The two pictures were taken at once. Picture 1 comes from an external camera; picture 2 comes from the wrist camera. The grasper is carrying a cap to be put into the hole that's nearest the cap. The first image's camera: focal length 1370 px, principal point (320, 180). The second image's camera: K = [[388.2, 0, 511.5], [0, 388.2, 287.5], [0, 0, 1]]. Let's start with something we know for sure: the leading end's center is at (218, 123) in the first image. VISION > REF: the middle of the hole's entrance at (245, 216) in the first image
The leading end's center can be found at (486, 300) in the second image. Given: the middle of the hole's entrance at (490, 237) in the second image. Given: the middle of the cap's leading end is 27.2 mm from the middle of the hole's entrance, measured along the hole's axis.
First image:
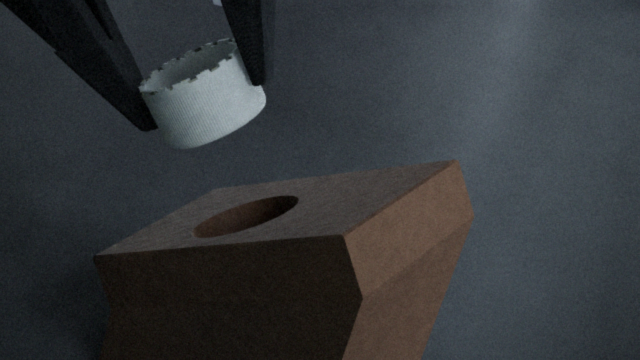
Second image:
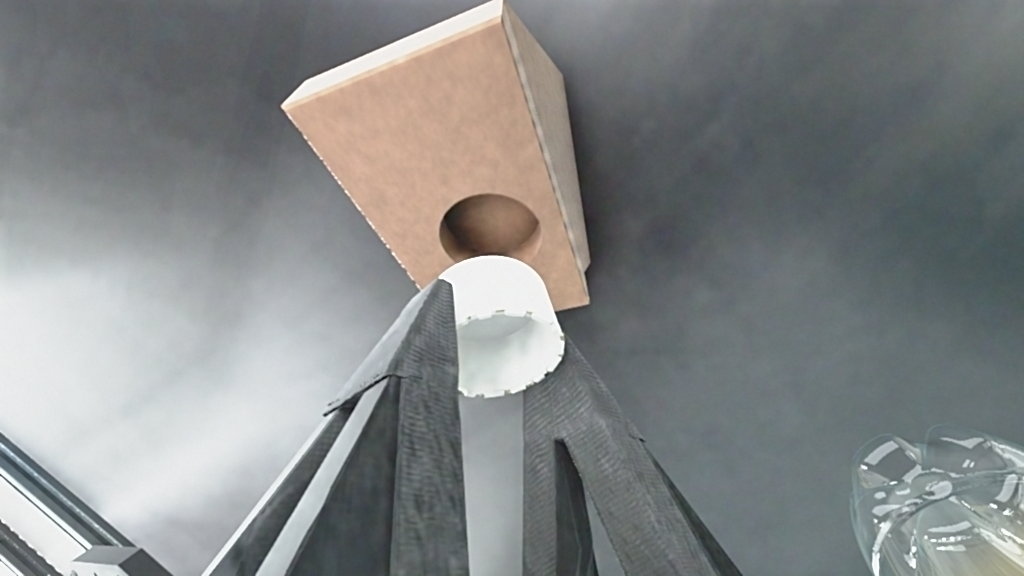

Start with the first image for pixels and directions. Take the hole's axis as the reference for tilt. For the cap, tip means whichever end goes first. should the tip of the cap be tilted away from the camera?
no
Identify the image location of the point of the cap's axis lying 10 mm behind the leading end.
(202, 91)
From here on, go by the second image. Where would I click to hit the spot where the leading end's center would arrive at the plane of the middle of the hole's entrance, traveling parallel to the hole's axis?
(490, 232)
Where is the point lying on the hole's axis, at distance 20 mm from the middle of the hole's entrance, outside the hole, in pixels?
(488, 285)
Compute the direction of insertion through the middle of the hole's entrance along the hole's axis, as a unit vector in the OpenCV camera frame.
[0.00, -0.73, 0.69]
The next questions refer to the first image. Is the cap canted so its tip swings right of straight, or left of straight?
Right
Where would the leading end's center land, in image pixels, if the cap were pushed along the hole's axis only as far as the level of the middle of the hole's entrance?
(248, 216)
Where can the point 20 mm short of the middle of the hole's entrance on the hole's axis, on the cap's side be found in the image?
(222, 148)
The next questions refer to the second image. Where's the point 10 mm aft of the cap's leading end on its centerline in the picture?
(491, 330)
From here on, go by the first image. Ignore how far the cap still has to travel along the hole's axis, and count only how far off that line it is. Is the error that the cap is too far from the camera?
No
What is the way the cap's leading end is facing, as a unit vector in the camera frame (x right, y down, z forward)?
[0.40, 0.85, 0.34]
